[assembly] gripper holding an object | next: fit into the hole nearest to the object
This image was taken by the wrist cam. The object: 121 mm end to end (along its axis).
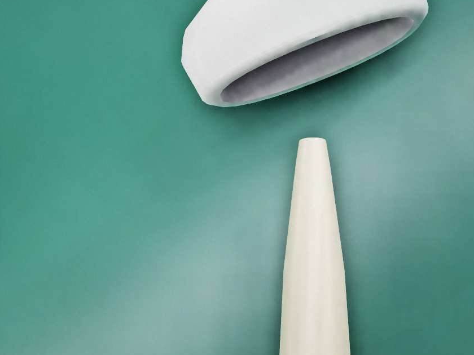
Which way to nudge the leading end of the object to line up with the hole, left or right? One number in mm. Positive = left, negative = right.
-3.5
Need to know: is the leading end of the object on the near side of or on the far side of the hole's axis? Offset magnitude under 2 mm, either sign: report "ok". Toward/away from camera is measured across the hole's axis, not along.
ok
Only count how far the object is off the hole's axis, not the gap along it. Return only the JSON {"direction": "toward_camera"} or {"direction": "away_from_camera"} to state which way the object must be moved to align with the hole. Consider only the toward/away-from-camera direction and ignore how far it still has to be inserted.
{"direction": "away_from_camera"}
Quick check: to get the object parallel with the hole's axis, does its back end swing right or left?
Right
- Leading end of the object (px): (312,140)
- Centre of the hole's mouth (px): (316,61)
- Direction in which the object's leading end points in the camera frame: [0.00, -0.98, 0.19]
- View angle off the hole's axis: 67 degrees
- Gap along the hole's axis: 8.2 mm
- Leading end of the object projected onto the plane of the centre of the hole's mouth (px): (284,71)
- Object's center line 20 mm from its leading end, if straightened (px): (389,332)
